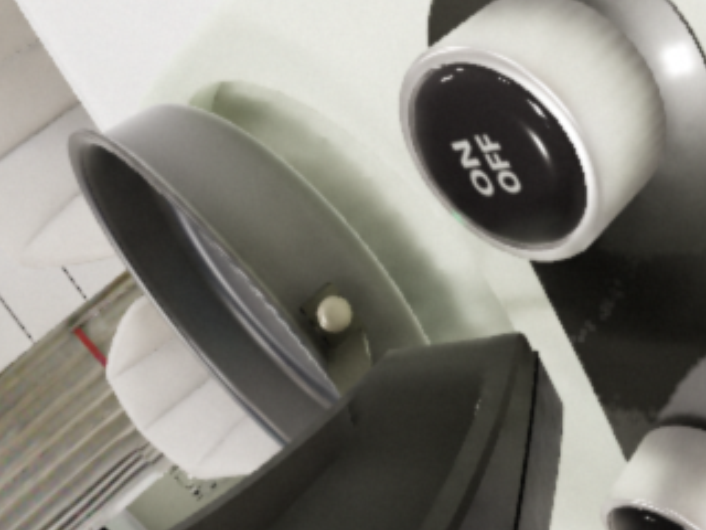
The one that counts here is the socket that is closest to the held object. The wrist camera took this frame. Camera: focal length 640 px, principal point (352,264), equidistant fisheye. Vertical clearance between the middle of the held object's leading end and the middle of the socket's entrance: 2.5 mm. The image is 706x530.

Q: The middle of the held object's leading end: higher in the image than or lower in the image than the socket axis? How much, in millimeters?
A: 14.4 mm higher

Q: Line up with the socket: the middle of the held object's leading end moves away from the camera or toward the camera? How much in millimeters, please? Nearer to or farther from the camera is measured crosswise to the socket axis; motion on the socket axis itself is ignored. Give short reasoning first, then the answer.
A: Leading end at (291,281), socket at (337,299)
Gap along the axis ≈ 2.5 mm
Pushed straight in, it lands at (296,277)
Its miss has a component of 16.2 px away from the camera
Scale that way ≈ 1.0 px/mm
Offset = 16.2 / 1.0 = 16.2 mm
=> 16.2 mm toward
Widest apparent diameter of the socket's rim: 495 px
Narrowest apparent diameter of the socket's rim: 188 px
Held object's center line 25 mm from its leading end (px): (236,329)
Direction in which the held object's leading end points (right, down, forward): [0.69, -0.61, 0.38]
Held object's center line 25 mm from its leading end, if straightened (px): (236,328)
